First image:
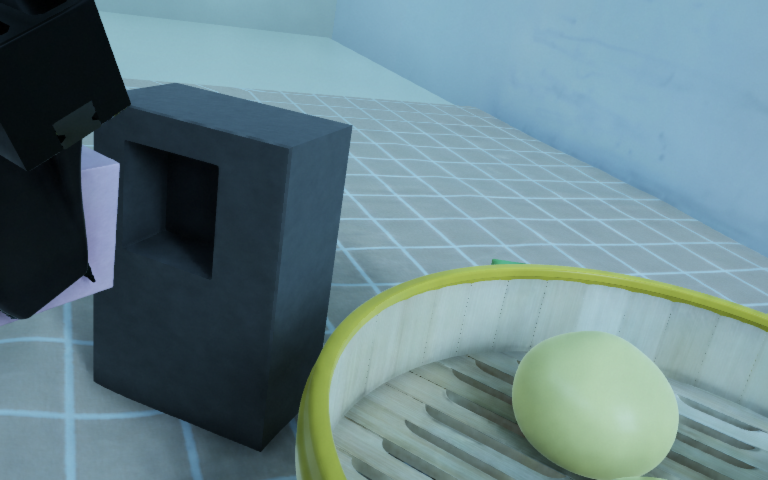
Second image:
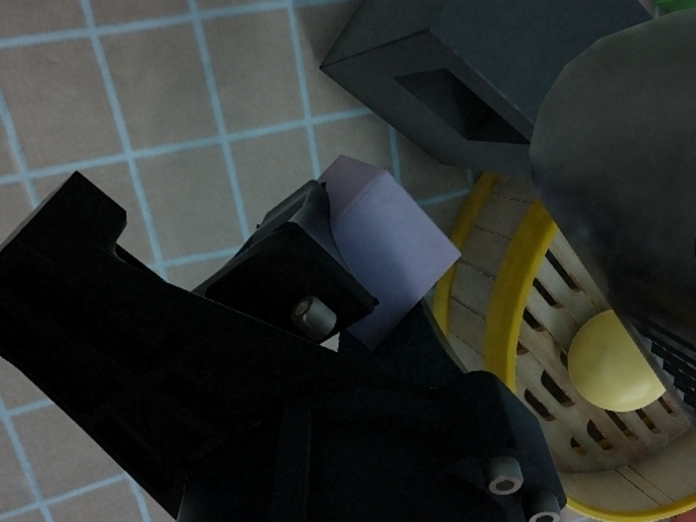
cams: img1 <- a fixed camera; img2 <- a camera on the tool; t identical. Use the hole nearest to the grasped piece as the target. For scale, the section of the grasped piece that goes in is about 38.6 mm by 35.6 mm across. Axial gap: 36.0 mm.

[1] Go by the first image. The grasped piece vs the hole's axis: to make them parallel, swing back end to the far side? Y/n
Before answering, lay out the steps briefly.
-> Leading end at [77, 204]
10 mm back along its center line: [45, 211]
If it were straight, that would be at [50, 213]
The difference has a component of 3.8 px to the far side
At about 2.56 px/mm, that's 3.8 / 2.56 = 1.5 mm
Its back end leans asin(1.5 / 10) = 9° that way, so its leading end points to the near side
So: no

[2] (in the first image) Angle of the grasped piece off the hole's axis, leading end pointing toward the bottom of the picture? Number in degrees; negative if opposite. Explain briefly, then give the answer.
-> Leading end at [77, 204]
10 mm back along its center line: [45, 211]
If it were straight, that would be at [50, 213]
The difference has a component of 3.8 px toward the top of the picture
At about 3.71 px/mm, that's 3.8 / 3.71 = 1.0 mm
Its back end leans asin(1.0 / 10) = 6° that way, so its leading end points toward the bottom of the picture
So: 6

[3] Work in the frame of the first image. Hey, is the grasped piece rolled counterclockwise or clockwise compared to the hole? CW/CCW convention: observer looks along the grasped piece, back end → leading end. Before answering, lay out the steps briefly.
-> Across its leading end, its midline runs from [74, 263] to [80, 141]
Matched to the hole, that would run from [77, 265] to [77, 139]
So it's rolled about 4° clockwise
So: clockwise

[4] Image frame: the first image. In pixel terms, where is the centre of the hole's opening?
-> [168, 210]

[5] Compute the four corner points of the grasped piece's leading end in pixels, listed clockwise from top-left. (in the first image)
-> [41, 121], [123, 162], [114, 287], [37, 241]

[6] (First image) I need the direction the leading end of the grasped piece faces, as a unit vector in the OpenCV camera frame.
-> [0.53, -0.23, 0.82]

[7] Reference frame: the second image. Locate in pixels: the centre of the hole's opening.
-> [457, 109]

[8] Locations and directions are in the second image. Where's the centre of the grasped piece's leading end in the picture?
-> [399, 199]

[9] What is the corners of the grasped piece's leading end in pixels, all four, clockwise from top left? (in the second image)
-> [339, 152], [389, 166], [465, 252], [406, 224]

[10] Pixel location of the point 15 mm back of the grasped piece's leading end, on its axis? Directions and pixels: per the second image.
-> [365, 235]

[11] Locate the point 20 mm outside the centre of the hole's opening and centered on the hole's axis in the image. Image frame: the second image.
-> [423, 161]

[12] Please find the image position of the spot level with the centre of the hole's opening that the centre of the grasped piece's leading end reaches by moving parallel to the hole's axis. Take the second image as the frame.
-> [464, 100]

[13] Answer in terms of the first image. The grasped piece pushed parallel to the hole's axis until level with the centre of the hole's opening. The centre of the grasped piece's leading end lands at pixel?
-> [158, 177]
